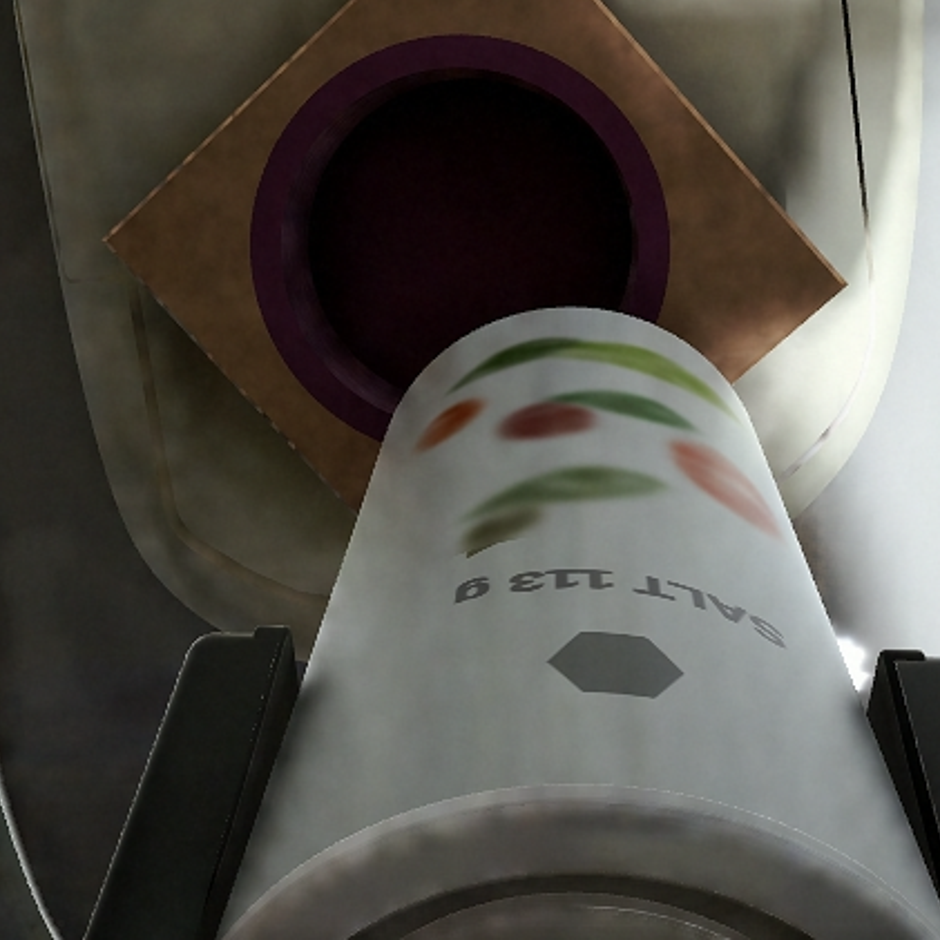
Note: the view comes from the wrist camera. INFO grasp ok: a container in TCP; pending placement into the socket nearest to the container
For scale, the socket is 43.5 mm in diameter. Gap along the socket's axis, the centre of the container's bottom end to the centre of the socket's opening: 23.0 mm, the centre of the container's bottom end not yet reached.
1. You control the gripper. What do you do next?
Tilt the container's tail end 10° toward the top of the picture, pivoting on its leading end. Shift the container 13.8 mm to the left and 24.7 mm toward the top of the picture. Then guide it straight in.

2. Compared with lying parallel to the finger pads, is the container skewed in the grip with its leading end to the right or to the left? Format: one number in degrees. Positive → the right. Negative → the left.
-1

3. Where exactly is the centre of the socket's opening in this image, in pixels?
(457, 251)

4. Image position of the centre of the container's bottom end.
(569, 492)

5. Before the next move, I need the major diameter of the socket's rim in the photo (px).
361

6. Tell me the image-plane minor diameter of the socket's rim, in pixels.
355

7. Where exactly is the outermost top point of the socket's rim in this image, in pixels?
(457, 67)

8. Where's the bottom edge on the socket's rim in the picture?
(458, 427)

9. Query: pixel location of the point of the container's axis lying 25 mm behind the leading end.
(571, 597)

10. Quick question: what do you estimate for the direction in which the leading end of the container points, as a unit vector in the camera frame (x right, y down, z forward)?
[0.05, -0.32, 0.95]

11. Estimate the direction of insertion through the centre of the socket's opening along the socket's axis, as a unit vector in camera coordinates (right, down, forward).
[0.07, -0.15, 0.99]

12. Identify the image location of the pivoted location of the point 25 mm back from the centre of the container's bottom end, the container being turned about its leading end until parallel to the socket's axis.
(567, 552)

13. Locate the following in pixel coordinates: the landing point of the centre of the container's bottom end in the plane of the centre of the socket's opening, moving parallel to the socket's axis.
(570, 452)
